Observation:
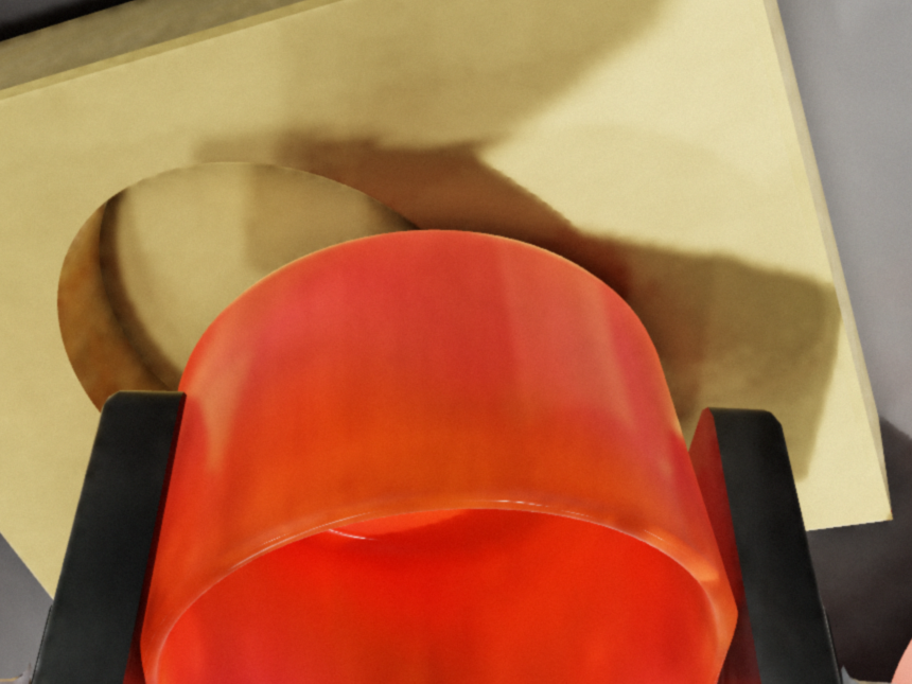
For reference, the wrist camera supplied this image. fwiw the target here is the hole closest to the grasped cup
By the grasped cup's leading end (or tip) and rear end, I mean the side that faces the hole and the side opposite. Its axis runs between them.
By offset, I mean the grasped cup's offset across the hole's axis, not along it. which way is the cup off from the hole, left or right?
right
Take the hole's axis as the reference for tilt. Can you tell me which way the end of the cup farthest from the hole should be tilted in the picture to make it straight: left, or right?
Left
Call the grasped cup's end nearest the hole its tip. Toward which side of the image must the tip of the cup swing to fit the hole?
Right
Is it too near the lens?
Yes
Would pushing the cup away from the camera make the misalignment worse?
No
